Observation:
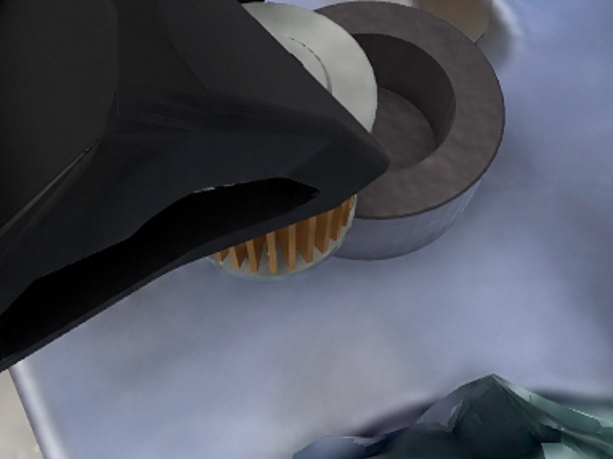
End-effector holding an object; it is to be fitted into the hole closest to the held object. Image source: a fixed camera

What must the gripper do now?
Shift the object 23.8 mm right and 32.2 mm farther from the camera. Then push it straight in.
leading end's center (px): (267, 197)
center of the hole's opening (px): (369, 99)
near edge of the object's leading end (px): (256, 281)
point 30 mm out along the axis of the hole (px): (383, 27)
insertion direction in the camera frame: [0.11, 0.47, 0.88]
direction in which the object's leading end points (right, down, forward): [0.11, 0.46, 0.88]
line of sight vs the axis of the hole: 33°
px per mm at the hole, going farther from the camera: 3.2
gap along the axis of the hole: 2.2 mm
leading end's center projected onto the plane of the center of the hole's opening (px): (267, 200)
